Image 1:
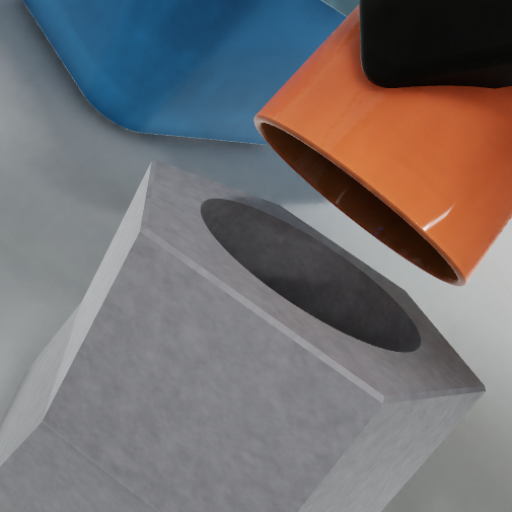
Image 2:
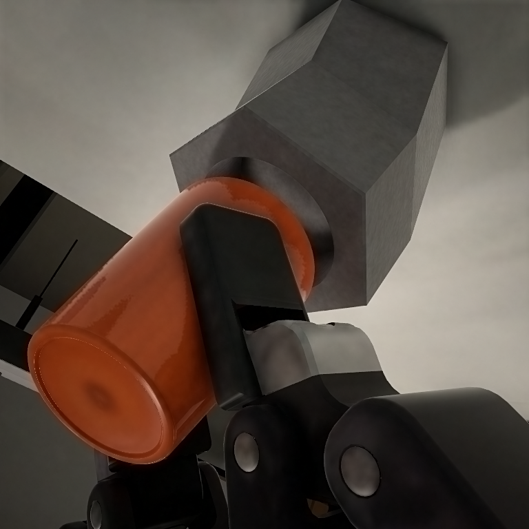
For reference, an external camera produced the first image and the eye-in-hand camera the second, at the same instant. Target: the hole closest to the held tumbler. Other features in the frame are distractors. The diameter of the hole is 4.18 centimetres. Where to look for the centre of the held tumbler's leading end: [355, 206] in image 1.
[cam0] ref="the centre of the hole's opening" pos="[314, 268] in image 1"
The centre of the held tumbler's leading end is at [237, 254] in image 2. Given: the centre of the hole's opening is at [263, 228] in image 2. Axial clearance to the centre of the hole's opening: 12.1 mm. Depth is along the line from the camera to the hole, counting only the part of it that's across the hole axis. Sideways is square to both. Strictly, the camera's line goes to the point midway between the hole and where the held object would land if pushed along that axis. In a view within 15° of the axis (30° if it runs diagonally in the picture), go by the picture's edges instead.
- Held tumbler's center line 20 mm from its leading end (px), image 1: [437, 103]
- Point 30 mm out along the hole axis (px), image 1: [423, 102]
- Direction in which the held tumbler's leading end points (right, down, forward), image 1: [-0.62, 0.78, 0.09]
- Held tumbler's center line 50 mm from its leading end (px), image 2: [106, 389]
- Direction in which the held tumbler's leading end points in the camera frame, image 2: [0.41, -0.48, 0.78]
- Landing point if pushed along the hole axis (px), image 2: [263, 228]
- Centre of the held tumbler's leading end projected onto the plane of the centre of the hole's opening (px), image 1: [314, 268]
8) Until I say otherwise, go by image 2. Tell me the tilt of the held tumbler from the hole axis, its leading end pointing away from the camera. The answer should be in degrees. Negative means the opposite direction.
14
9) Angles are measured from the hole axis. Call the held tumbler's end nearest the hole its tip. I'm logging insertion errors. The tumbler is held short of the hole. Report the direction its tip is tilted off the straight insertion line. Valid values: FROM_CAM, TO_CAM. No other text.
FROM_CAM
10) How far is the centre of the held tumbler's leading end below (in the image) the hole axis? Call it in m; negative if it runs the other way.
0.0000
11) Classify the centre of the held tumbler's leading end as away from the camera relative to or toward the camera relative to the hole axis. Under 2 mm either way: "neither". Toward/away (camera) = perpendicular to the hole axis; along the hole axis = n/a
neither
